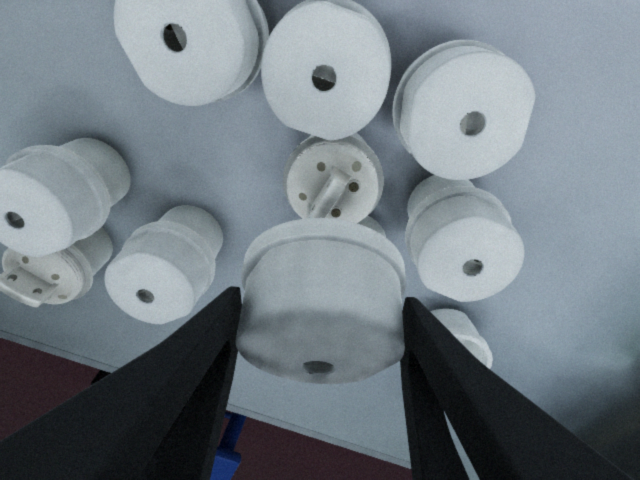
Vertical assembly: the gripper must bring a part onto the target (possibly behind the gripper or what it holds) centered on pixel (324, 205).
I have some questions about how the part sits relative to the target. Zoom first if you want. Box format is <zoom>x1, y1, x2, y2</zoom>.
<zoom>160, 140, 470, 450</zoom>
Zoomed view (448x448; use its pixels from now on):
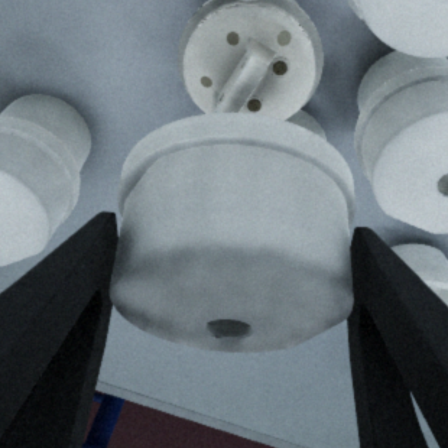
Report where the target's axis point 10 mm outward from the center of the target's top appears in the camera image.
(236, 110)
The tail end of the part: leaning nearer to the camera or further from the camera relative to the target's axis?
further
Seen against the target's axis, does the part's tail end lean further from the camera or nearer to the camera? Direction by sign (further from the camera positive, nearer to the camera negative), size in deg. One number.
18
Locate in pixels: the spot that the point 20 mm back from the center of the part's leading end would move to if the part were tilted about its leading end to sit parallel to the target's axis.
(229, 253)
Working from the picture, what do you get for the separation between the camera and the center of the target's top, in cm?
15.8 cm
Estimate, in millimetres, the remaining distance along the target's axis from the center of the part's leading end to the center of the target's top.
45.3 mm
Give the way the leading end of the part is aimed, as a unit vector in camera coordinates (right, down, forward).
[0.05, -0.75, 0.66]
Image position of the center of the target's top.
(238, 95)
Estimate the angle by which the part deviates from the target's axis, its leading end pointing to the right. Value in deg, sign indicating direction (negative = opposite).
-3
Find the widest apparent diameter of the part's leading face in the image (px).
231
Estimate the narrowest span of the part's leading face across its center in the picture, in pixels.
139
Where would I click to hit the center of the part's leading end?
(236, 191)
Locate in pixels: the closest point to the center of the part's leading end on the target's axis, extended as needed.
(225, 183)
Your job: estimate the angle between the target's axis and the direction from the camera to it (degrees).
25
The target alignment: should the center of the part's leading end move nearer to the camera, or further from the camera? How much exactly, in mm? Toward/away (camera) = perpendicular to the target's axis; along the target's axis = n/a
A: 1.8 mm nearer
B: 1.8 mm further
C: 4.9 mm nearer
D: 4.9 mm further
A
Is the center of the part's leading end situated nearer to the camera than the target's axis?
no
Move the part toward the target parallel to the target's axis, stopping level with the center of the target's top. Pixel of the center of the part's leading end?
(246, 102)
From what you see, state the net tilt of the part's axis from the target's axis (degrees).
18
